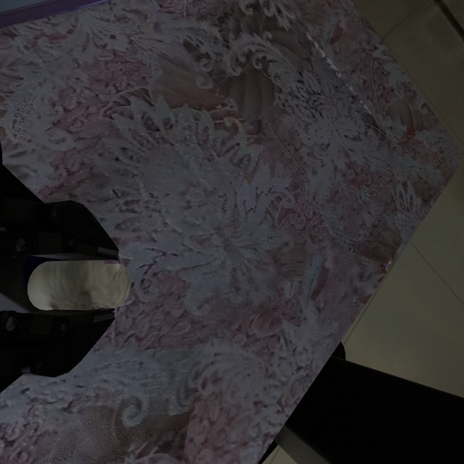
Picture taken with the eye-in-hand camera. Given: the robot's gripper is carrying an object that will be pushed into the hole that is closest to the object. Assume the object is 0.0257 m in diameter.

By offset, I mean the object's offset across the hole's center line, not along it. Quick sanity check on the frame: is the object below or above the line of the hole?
Below
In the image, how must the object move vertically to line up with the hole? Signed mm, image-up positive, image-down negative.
+9 mm
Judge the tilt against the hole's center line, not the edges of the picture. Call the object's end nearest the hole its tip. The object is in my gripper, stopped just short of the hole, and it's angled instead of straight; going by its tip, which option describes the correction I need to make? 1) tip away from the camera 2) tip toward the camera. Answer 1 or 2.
2
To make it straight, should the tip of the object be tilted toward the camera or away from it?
The tip should be tilted 7° toward the camera.
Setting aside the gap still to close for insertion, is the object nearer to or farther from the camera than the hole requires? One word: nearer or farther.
nearer
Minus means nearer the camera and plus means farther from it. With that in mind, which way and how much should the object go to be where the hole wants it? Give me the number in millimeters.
+3 mm
